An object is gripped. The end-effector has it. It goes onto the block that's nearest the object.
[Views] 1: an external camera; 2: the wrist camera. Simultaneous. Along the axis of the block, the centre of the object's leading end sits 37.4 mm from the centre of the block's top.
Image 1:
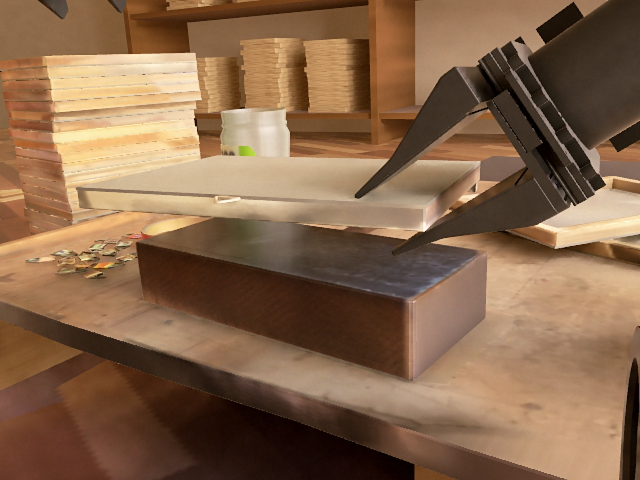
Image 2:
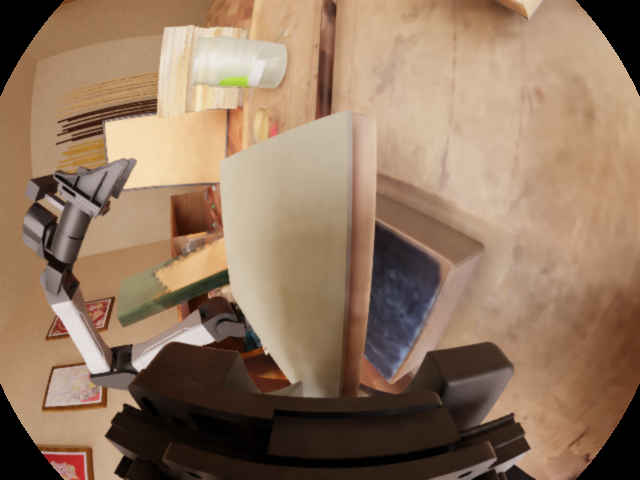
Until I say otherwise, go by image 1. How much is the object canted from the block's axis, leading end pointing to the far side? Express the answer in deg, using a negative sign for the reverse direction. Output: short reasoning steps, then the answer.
If it were straight, the object would be seen about 79° from end-on
It's seen about 80° from end-on
Its rear end leans 80 - 79 = 1° to the far side, so its leading end points to the near side
Final answer: -1

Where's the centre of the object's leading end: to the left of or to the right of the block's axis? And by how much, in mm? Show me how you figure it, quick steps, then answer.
Leading end at [293, 193], block at [297, 246]
Gap along the axis ≈ 37.4 mm
Pushed straight on, it lands at [296, 246]
Its miss has a component of 1.3 px left
Scale that way ≈ 1.45 px/mm
Offset = 1.3 / 1.45 = 0.9 mm
Final answer: 0.9 mm left

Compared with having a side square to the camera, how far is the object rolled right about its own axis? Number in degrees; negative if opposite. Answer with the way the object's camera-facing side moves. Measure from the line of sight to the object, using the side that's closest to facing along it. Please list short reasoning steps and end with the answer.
Across its leading end, its midline runs from [159, 186] to [458, 201]
Square to the camera, that would run from [127, 199] to [455, 187]
So it's rolled about 26° left
Final answer: -26

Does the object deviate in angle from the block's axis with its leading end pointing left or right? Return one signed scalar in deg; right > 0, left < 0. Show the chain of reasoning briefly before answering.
Leading end at [293, 193]
10 mm back along its center line: [292, 178]
If it were straight, that would be at [292, 178]
The difference has a component of 0.2 px right
At about 1.5 px/mm, that's 0.2 / 1.5 = 0.1 mm
Its rear end leans asin(0.1 / 10) = 1° that way, so its leading end points left
Final answer: -1

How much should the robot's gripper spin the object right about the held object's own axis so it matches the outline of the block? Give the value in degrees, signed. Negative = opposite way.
-13
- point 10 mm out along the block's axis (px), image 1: [296, 232]
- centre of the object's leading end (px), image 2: [267, 255]
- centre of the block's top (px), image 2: [309, 246]
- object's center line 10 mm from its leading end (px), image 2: [255, 258]
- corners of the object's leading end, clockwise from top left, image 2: [230, 160], [377, 116], [353, 426], [241, 291]
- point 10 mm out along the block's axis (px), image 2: [299, 248]
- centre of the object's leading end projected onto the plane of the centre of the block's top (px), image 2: [309, 246]

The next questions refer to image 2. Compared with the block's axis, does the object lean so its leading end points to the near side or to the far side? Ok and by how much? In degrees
1° to the far side
